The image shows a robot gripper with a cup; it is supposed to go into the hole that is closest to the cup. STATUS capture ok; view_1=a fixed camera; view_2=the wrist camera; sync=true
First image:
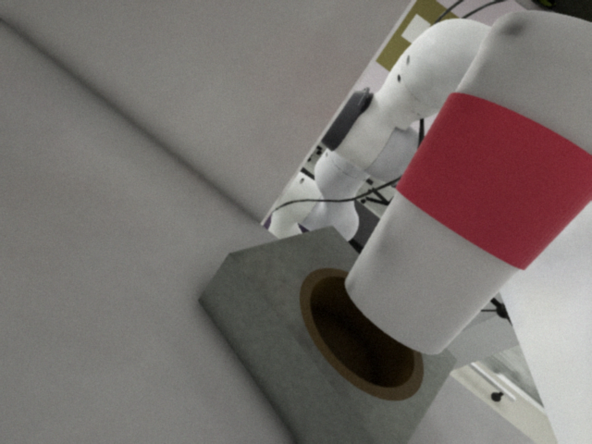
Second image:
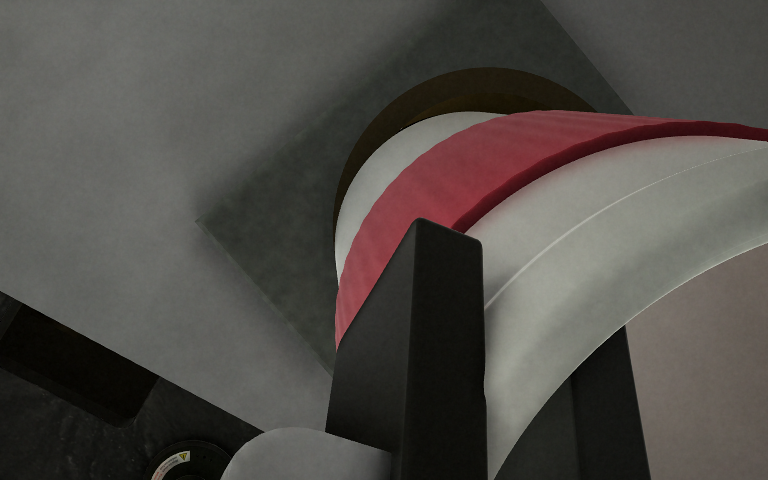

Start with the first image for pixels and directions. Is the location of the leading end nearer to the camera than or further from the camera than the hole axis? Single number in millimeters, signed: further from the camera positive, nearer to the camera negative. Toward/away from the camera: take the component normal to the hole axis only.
11.6
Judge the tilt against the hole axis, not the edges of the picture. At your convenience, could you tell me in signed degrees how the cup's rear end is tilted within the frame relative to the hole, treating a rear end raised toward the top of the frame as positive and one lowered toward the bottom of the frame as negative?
+10°
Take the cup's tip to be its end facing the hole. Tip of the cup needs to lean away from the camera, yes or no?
Yes
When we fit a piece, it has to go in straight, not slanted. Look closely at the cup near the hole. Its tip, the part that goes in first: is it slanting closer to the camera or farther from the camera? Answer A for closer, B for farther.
A
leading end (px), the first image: (392, 312)
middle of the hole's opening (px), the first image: (363, 326)
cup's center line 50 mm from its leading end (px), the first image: (442, 244)
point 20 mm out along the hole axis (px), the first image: (384, 306)
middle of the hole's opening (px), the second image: (494, 229)
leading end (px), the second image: (465, 242)
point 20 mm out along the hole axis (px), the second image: (516, 226)
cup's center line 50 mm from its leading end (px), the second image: (520, 297)
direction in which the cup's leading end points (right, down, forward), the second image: [-0.14, -0.22, 0.96]
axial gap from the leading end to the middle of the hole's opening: 14.6 mm
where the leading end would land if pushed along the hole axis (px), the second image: (451, 243)
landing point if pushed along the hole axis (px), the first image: (377, 325)
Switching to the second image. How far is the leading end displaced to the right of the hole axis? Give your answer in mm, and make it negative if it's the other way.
-12.1
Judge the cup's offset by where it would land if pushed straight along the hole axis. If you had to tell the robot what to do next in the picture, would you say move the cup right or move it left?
I'd say move it right.
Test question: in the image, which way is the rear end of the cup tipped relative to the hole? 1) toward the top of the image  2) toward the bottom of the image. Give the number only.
2
